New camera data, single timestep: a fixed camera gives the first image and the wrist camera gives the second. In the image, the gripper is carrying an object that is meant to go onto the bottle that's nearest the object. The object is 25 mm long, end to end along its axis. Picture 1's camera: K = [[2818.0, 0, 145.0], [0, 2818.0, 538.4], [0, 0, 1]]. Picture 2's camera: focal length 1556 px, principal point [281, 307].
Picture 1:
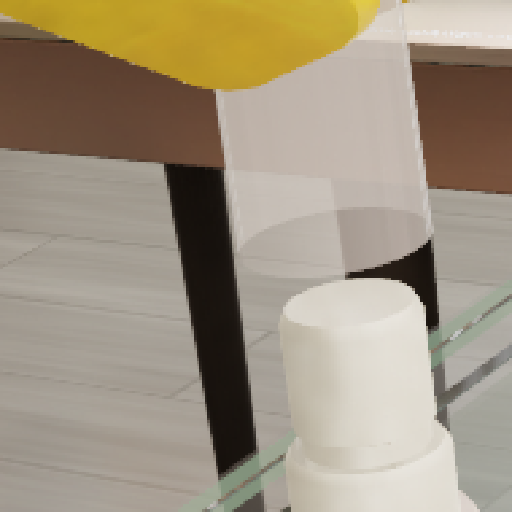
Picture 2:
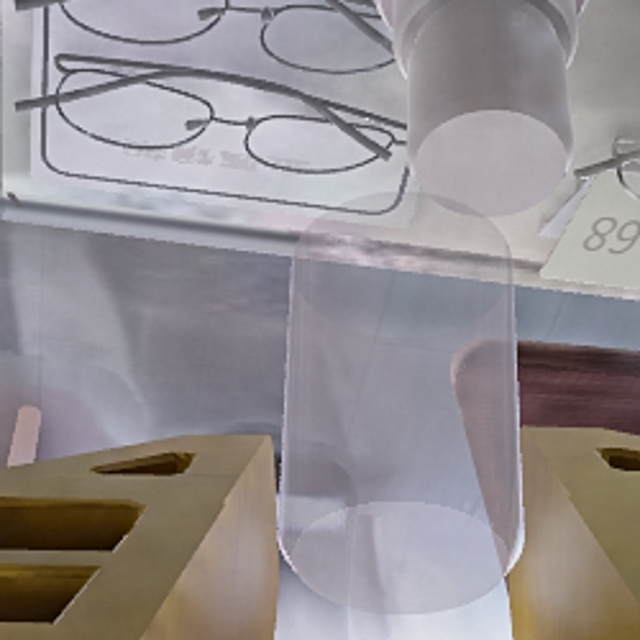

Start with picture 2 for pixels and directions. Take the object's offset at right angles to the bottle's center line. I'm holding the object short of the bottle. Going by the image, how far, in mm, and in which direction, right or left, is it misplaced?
6.8 mm, left

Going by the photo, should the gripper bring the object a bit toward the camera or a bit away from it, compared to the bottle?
A bit toward the camera, 2.3 mm.
